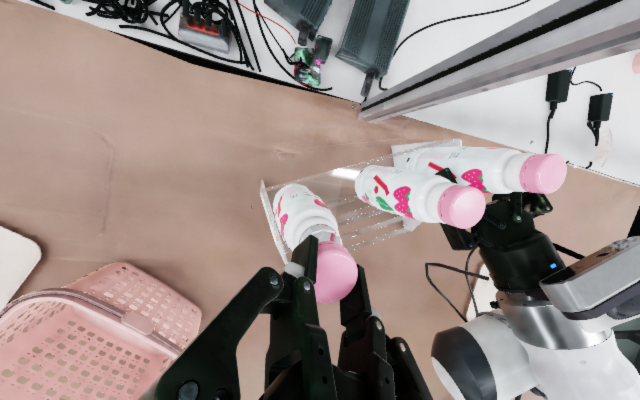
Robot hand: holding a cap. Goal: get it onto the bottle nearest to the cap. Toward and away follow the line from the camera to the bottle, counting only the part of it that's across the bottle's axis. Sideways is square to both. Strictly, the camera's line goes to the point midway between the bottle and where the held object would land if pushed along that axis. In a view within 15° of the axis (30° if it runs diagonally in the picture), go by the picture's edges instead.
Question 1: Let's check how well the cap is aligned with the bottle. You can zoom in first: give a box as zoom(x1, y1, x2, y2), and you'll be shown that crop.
zoom(270, 200, 370, 300)
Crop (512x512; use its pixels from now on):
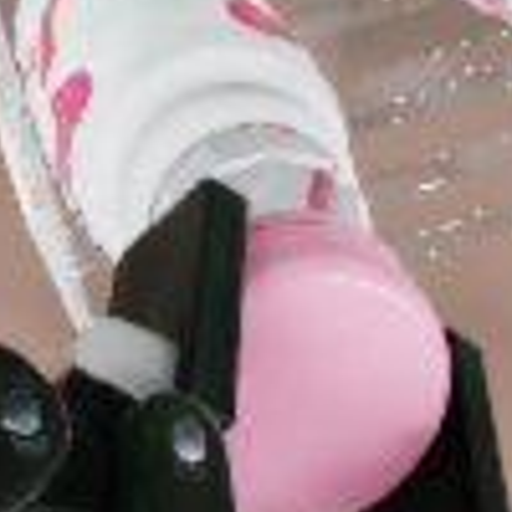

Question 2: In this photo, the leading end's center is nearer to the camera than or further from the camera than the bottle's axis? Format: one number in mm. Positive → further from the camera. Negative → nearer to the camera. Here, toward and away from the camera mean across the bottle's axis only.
3.4

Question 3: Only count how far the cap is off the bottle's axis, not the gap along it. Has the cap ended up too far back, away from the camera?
Yes

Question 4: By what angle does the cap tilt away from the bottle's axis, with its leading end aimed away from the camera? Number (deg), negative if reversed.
-2

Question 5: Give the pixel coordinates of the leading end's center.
(281,341)

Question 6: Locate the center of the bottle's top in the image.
(270,254)

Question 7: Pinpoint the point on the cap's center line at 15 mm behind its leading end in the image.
(309,398)

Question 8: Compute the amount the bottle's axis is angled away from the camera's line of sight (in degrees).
27°

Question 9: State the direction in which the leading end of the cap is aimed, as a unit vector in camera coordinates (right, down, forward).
[-0.23, -0.22, 0.95]

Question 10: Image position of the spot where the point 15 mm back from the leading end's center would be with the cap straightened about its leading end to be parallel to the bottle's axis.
(310,394)

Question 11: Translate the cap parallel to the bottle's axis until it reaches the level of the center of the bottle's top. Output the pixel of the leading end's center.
(252,288)

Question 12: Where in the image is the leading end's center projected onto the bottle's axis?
(301,303)
